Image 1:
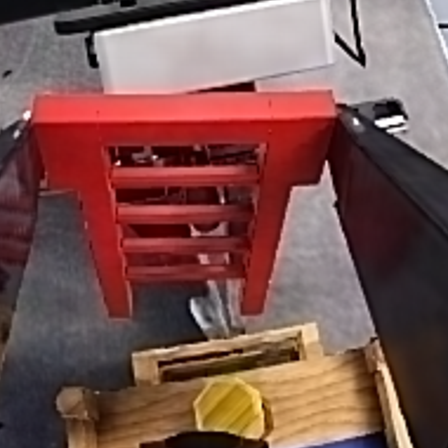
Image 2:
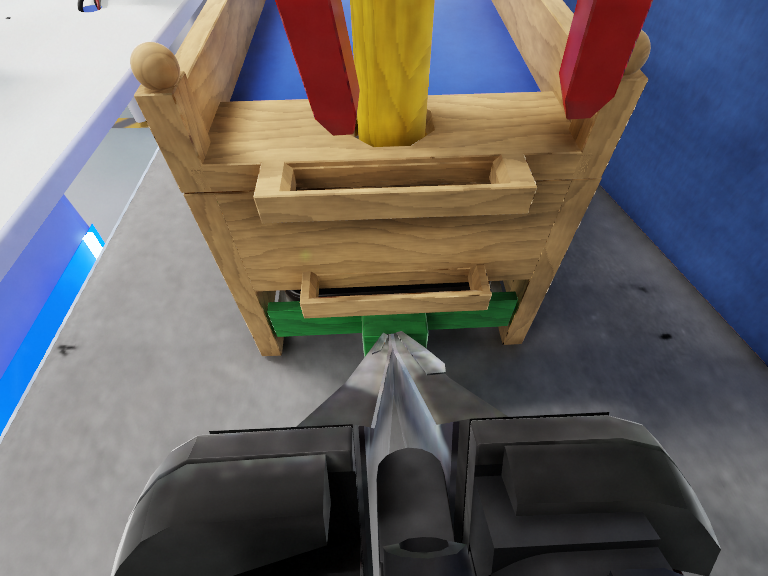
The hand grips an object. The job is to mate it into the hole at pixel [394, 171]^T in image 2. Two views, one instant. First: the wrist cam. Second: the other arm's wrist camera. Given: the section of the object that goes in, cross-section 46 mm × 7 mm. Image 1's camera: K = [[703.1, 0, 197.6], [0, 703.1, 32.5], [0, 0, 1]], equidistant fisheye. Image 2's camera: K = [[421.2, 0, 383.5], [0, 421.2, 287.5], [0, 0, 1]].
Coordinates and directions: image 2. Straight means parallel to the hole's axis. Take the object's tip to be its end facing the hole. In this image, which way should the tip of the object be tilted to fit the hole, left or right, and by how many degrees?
Left, 6 degrees
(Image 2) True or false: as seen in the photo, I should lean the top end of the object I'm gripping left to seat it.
False
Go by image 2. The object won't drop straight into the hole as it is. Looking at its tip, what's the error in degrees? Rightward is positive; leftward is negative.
+6°
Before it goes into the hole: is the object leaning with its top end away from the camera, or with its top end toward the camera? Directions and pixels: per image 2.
toward
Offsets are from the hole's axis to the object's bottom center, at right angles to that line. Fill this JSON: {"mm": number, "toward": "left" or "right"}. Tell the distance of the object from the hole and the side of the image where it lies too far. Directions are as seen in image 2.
{"mm": 11.3, "toward": "right"}
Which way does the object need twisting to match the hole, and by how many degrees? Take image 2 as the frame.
Counterclockwise, 6°
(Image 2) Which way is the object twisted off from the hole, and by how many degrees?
Clockwise, 6°
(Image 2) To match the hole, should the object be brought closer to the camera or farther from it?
Farther
